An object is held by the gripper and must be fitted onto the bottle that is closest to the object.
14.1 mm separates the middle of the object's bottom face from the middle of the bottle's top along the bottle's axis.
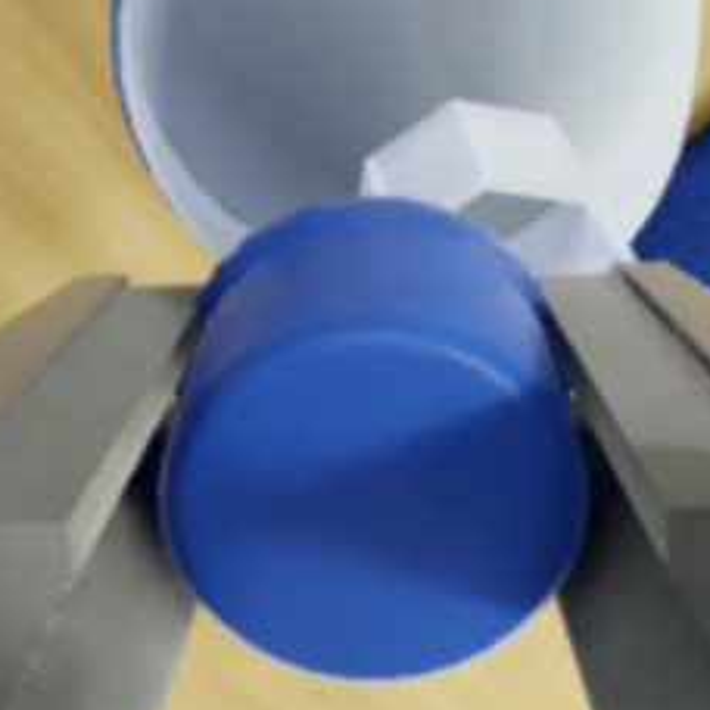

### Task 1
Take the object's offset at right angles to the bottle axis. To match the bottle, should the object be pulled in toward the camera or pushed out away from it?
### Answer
Pushed out

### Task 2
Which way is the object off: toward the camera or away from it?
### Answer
Toward the camera, 4 mm.

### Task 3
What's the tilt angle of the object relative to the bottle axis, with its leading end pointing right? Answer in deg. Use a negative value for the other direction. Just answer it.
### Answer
+3

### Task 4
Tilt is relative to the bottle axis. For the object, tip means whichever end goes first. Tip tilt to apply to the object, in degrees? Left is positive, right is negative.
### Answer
+3°

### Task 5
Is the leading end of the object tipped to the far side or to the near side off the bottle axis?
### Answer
far side

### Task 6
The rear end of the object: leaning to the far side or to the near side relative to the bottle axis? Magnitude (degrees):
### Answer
near side, 8°

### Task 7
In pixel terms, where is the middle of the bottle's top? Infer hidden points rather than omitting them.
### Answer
[503, 309]

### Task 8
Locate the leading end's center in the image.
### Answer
[372, 389]

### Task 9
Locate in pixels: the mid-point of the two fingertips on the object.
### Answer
[373, 397]

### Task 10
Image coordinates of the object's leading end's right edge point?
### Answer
[565, 339]

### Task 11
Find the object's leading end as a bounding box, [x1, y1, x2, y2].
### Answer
[177, 196, 566, 552]

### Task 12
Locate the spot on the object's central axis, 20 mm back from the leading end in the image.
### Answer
[373, 506]

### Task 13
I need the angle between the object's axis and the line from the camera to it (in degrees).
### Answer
25°

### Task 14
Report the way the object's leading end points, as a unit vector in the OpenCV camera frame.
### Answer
[0.00, -0.52, 0.85]

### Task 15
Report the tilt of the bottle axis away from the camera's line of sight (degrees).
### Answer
31°

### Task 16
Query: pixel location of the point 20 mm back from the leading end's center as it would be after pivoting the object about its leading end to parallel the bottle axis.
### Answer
[398, 533]

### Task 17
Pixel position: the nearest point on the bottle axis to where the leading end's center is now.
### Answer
[531, 386]

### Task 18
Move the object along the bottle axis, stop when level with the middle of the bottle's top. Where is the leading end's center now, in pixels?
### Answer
[358, 310]
